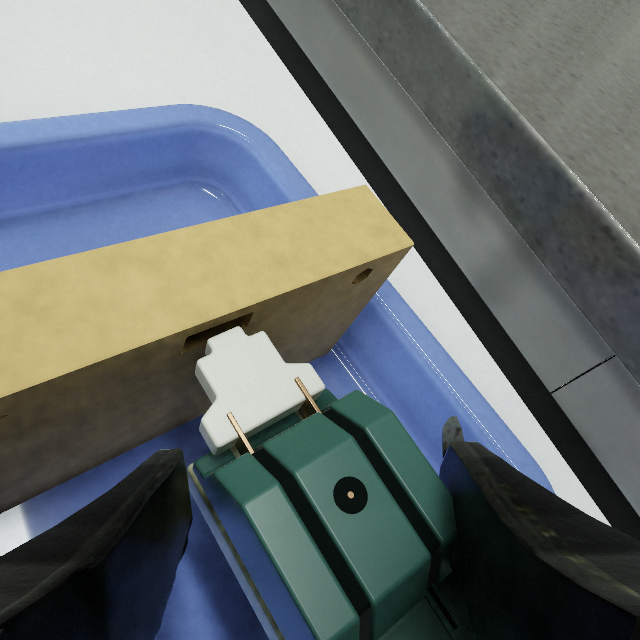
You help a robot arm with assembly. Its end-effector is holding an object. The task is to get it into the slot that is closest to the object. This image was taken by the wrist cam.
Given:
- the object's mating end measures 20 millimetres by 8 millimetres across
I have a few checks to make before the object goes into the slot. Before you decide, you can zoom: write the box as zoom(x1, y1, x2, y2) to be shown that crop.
zoom(10, 240, 400, 630)
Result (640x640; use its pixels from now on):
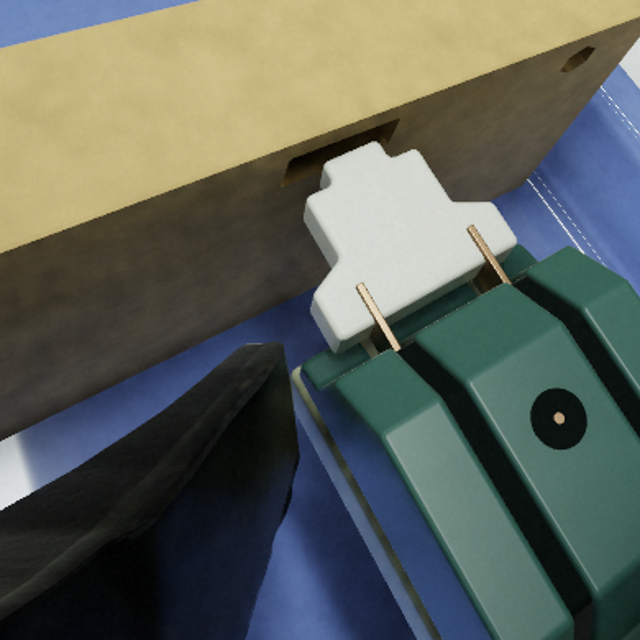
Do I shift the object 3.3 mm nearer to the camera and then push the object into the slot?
Not yet. That move goes the wrong way. Twist the object 7° clockwise, as seen from its tail end. Shift the object 3.3 mm further from the camera. Then push it straight in.
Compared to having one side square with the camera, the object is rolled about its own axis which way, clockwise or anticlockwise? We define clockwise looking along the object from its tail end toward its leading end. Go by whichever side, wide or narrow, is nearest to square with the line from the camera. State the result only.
Clockwise
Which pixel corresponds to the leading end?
(347, 161)
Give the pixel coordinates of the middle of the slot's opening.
(341, 151)
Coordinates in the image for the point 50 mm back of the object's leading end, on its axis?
(517, 438)
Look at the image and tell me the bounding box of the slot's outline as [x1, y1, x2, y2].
[280, 117, 401, 188]
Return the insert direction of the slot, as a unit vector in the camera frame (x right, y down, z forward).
[-0.56, -0.78, 0.28]
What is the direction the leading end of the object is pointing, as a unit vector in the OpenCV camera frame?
[-0.55, -0.79, 0.29]
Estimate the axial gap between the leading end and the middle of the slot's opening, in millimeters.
3.2 mm
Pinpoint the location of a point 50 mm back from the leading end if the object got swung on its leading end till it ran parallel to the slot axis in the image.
(521, 435)
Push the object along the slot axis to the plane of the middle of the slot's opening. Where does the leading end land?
(337, 146)
